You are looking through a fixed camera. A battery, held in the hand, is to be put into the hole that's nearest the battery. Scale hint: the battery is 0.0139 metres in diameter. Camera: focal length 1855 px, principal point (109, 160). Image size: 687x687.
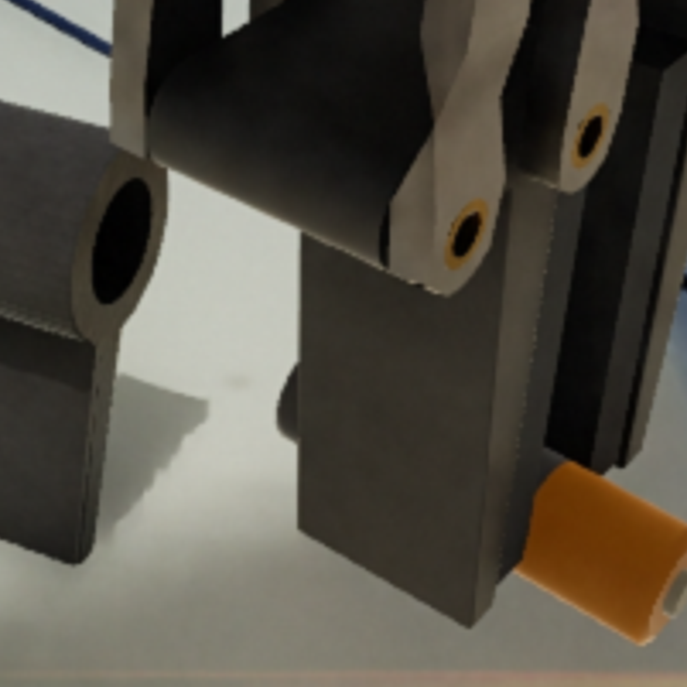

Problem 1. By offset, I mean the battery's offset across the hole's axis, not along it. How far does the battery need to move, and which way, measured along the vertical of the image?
10.4 mm toward the top
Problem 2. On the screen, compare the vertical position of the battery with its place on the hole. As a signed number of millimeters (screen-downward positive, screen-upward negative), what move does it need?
-10.4 mm
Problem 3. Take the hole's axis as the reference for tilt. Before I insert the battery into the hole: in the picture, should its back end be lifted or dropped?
Lifted
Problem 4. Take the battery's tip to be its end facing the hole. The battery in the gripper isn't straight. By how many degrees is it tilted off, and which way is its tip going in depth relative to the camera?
8°, tip away from the camera
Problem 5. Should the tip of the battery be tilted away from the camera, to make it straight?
No
